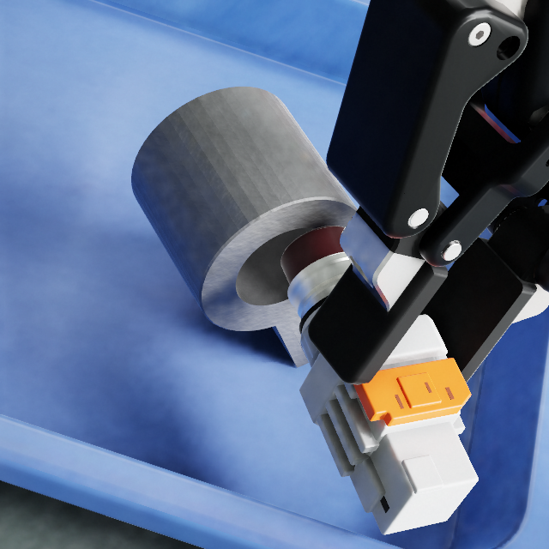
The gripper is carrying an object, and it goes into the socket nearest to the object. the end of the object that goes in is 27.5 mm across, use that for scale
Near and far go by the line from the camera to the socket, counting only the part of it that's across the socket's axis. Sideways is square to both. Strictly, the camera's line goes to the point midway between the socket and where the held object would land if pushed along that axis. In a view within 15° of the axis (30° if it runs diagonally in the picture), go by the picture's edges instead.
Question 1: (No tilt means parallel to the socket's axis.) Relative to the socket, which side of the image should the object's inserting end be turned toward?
Left
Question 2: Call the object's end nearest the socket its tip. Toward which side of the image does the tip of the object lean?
Right
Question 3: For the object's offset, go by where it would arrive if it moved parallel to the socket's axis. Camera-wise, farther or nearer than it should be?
Nearer
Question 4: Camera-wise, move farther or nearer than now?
Farther
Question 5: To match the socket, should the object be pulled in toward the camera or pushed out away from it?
Pushed out
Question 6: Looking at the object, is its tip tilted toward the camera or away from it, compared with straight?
toward
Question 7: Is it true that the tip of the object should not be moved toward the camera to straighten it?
Yes
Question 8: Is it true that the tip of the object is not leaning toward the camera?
No
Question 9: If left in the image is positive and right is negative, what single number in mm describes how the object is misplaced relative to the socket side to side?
-10.0 mm
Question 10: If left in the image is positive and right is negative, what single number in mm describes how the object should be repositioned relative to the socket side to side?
+10.0 mm
